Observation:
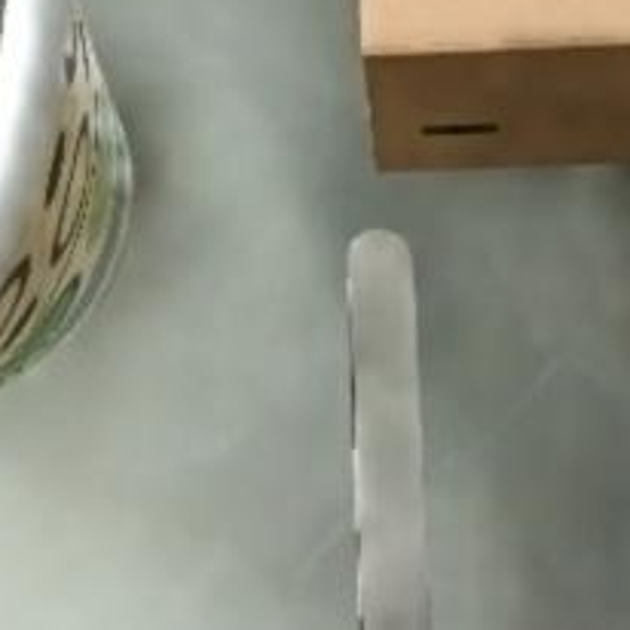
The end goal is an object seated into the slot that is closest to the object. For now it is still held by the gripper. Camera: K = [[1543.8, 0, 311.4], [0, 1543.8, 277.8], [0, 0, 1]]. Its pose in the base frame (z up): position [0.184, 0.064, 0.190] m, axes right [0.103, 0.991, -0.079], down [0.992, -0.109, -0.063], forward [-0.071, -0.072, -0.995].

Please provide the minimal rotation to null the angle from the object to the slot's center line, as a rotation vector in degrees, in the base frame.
[0, 1, -1]
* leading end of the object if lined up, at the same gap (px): (464, 226)

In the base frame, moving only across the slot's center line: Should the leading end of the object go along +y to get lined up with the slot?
yes
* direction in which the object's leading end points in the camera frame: [-0.03, -0.96, 0.29]
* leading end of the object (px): (378, 230)
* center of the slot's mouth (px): (460, 129)

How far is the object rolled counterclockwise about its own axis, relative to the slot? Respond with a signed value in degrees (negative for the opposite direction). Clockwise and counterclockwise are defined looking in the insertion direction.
-17

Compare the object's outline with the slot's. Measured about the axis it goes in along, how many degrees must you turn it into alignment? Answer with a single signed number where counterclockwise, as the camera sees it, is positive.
+17 degrees

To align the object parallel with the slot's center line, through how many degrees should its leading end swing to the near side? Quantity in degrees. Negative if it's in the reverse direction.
+1

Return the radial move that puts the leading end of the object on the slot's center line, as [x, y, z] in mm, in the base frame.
[0.6, 8.2, 0.1]

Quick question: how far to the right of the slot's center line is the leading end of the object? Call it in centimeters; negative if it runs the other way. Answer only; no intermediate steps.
-0.82

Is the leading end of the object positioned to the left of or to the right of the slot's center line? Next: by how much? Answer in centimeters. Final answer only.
left, 0.82 cm
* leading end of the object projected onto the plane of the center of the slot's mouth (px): (375, 133)

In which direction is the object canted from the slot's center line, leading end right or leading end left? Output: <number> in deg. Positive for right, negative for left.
-1
